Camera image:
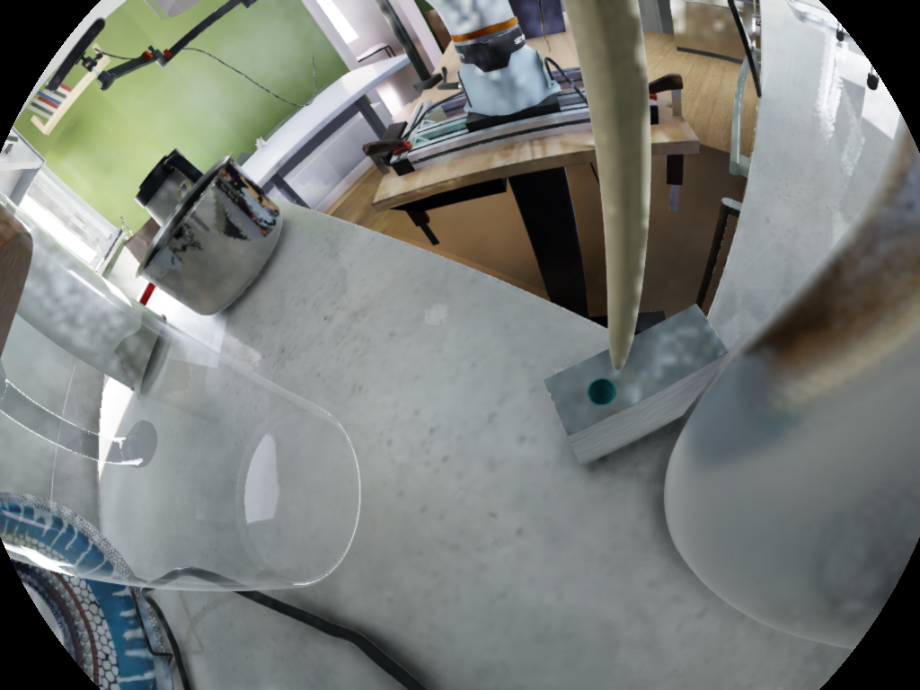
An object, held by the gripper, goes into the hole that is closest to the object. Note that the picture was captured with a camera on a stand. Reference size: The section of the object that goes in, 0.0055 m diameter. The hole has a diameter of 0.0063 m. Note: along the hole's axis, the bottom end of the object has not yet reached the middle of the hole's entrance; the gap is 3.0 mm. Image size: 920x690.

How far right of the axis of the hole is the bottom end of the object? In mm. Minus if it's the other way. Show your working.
Lower end at (617, 366), hole at (601, 391)
Gap along the axis ≈ 3.0 mm
Pushed straight in, it lands at (617, 371)
Its miss has a component of 14.6 px right
Scale that way ≈ 4.02 px/mm
Offset = 14.6 / 4.02 = 3.6 mm
=> 3.6

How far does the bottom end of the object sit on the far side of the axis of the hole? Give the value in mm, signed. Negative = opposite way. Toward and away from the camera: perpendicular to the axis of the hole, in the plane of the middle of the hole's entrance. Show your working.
Lower end at (617, 366), hole at (601, 391)
Gap along the axis ≈ 3.0 mm
Pushed straight in, it lands at (617, 371)
Its miss has a component of 21.1 px away from the camera
Scale that way ≈ 3.89 px/mm
Offset = 21.1 / 3.89 = 5.4 mm
=> 5.4

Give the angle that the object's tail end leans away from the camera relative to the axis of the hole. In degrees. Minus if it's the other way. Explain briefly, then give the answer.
If it were straight, the object would be seen about 23° from end-on
It's seen about 22° from end-on
Its tail end leans 23 - 22 = 1° toward the camera, so its lower end points away from the camera
=> -1

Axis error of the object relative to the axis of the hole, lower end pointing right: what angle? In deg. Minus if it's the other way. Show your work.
Lower end at (617, 366)
50 mm back along its center line: (625, 200)
If it were straight, that would be at (618, 197)
The difference has a component of 6.8 px right
At about 8.35 px/mm, that's 6.8 / 8.35 = 0.8 mm
Its tail end leans asin(0.8 / 50) = 1° that way, so its lower end points left
=> -1
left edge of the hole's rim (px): (588, 391)
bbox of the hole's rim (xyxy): [588, 379, 614, 404]
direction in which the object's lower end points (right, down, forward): [0.36, 0.43, 0.83]
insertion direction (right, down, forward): [0.38, 0.44, 0.81]
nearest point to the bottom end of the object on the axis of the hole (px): (601, 387)
